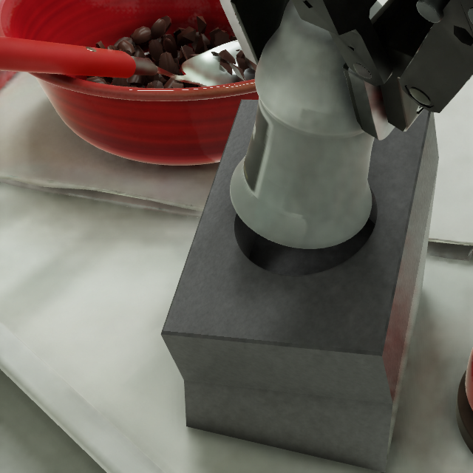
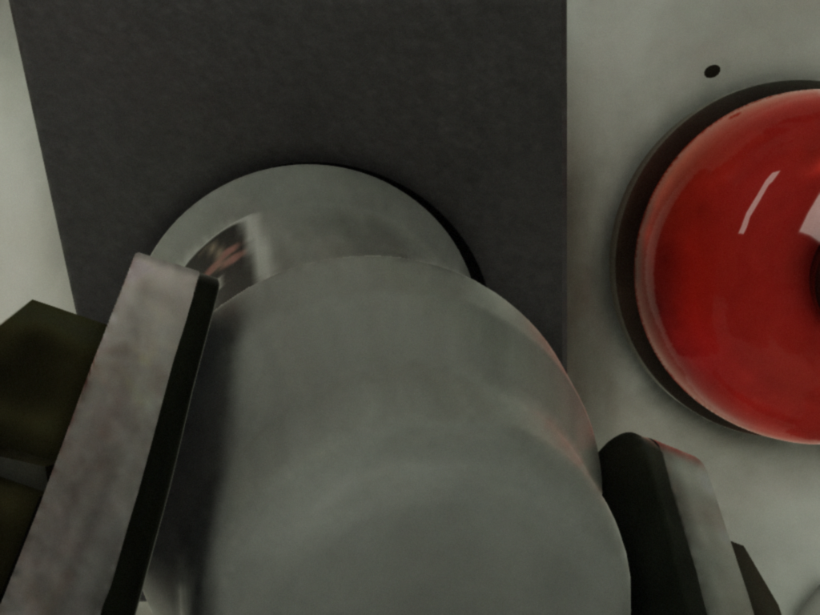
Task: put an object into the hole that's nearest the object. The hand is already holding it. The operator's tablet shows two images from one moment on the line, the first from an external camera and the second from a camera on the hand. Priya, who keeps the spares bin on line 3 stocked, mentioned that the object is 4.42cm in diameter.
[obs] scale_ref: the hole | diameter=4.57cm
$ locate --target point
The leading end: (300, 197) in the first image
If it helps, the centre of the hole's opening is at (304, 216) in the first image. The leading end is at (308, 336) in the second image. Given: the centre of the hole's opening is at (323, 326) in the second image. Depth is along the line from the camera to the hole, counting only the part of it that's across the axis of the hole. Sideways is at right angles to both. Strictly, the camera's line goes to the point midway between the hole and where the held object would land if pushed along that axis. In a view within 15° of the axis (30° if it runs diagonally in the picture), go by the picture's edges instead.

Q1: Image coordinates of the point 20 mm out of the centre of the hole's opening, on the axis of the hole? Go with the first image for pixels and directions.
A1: (293, 174)
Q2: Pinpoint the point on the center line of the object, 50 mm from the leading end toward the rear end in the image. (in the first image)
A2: (326, 71)
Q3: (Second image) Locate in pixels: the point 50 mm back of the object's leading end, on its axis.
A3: (373, 506)
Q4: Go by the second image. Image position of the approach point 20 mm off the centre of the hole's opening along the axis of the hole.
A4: (294, 397)
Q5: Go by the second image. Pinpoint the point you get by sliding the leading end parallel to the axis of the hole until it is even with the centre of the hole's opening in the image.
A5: (317, 313)
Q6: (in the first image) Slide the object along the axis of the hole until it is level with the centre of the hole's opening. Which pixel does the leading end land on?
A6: (304, 212)
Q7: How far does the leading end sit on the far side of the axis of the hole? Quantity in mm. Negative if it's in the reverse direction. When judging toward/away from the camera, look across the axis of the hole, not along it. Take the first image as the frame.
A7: 2
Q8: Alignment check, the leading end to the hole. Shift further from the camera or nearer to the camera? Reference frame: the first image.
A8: nearer
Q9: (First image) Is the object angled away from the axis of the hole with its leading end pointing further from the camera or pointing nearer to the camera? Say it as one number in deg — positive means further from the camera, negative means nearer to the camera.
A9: 0
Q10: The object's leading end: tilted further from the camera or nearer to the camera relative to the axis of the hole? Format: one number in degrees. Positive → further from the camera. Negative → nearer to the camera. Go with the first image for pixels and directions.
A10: 0
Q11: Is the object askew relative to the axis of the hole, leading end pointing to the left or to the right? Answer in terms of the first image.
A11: left
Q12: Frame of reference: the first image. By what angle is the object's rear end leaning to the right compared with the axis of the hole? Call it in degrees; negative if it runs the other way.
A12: 19
